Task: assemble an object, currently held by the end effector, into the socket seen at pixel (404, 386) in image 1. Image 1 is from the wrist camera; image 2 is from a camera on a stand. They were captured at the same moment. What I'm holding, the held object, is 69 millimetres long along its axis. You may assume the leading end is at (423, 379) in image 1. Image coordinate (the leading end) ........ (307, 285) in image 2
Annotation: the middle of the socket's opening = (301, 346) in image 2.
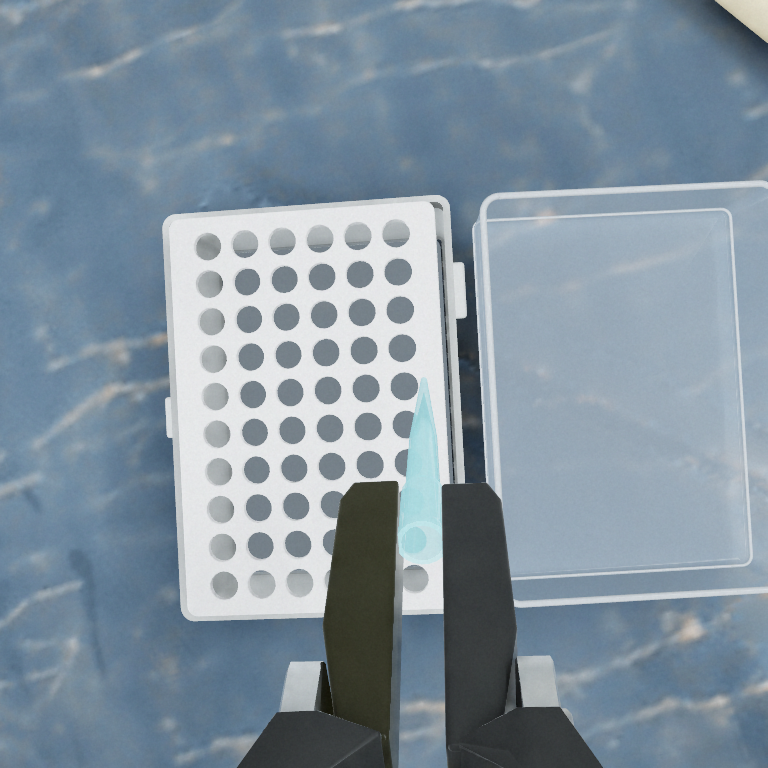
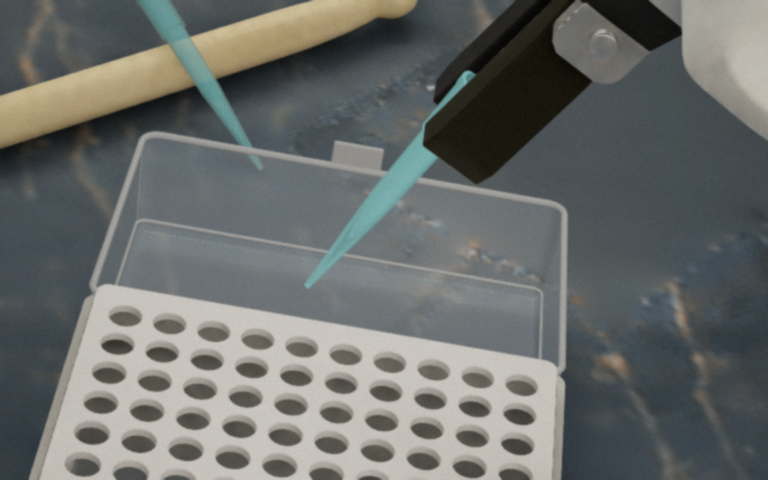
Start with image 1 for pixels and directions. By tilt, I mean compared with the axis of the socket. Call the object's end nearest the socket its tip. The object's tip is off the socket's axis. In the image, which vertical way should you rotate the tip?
Down
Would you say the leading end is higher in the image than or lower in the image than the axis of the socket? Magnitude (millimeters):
Higher, 1.5 mm
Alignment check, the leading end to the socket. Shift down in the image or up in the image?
Down
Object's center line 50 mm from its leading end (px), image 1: (422, 483)
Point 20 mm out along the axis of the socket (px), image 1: (399, 385)
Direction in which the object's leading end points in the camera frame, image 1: [0.05, -0.42, 0.91]
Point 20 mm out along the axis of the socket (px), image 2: (313, 279)
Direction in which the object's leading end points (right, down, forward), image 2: [-0.56, 0.64, 0.52]
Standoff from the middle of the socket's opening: 13.4 mm
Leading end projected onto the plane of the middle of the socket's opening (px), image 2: (299, 330)
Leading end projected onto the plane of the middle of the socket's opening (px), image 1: (425, 380)
